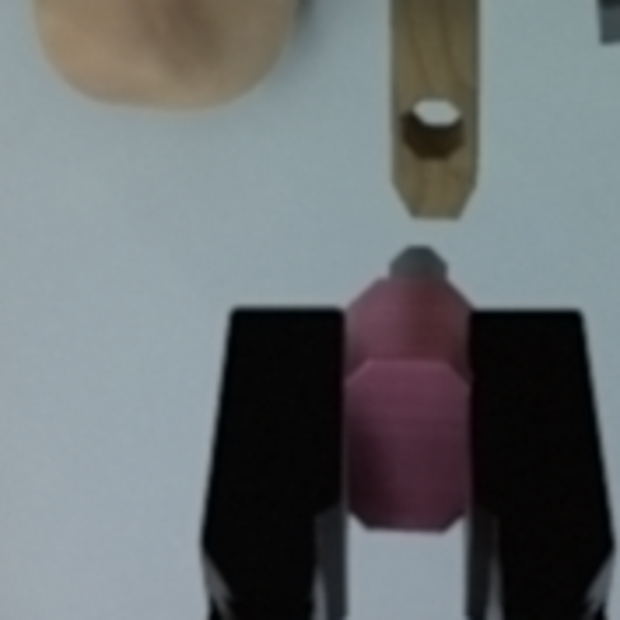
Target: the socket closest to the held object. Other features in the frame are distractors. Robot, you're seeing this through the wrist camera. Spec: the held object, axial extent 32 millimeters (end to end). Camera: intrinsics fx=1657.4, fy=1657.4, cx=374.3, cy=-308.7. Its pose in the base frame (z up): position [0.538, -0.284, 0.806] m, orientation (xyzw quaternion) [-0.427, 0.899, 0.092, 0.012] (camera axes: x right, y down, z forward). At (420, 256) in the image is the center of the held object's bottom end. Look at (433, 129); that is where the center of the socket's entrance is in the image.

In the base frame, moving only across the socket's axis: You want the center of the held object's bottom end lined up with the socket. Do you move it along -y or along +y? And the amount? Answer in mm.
+y, 0.6 mm
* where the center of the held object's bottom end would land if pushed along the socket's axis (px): (439, 128)
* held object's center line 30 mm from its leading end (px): (407, 432)
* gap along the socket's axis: 26.9 mm
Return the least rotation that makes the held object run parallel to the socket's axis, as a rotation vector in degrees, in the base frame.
[-5, -2, 0]
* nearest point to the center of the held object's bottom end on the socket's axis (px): (413, 258)
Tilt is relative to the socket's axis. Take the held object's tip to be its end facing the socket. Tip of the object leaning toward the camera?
No
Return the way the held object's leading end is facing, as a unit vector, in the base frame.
[-0.04, 0.09, -0.99]
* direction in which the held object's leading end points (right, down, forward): [0.06, -0.07, 1.00]
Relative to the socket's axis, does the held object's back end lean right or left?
right
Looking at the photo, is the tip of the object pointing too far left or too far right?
It's pointing too far left.
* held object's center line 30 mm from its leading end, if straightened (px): (388, 468)
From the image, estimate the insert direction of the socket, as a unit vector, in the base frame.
[0.00, 0.00, -1.00]
